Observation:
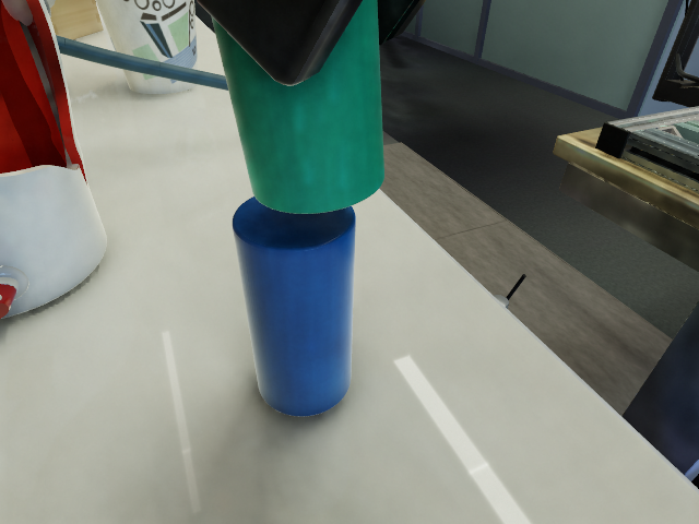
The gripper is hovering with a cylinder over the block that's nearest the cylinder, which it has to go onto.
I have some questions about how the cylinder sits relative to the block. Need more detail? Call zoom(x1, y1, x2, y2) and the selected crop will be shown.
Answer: zoom(180, 60, 470, 350)
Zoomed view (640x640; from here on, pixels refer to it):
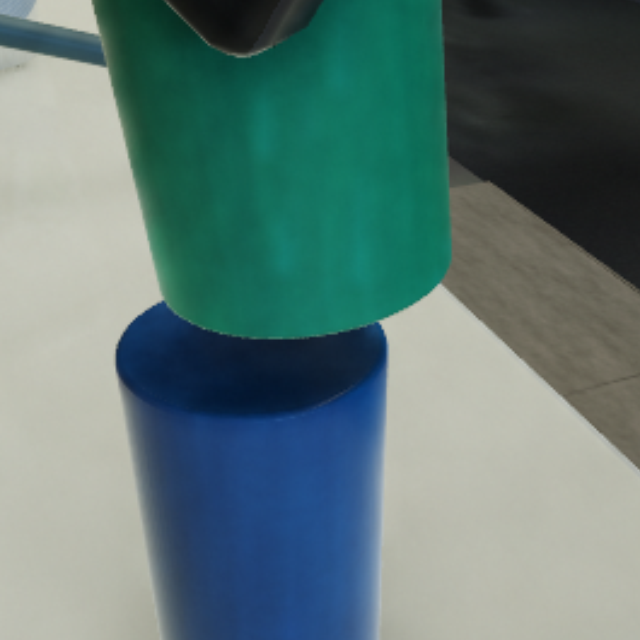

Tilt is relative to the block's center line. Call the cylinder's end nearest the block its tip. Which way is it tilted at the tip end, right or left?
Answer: right

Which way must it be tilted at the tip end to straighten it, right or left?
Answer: left

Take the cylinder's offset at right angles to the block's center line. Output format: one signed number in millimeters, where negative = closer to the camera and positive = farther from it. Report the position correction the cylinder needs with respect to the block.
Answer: 2.6

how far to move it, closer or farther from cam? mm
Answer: farther, 2.6 mm
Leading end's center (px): [306, 268]
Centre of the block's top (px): [252, 340]
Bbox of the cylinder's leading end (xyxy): [161, 208, 451, 342]
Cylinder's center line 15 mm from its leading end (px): [286, 122]
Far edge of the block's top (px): [252, 276]
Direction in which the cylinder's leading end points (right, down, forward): [0.08, 0.80, 0.59]
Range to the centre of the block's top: 11.1 cm
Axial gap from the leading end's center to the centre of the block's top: 0.0098 m
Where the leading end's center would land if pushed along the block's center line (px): [308, 350]
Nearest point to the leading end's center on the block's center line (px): [247, 258]
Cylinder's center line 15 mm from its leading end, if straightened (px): [302, 122]
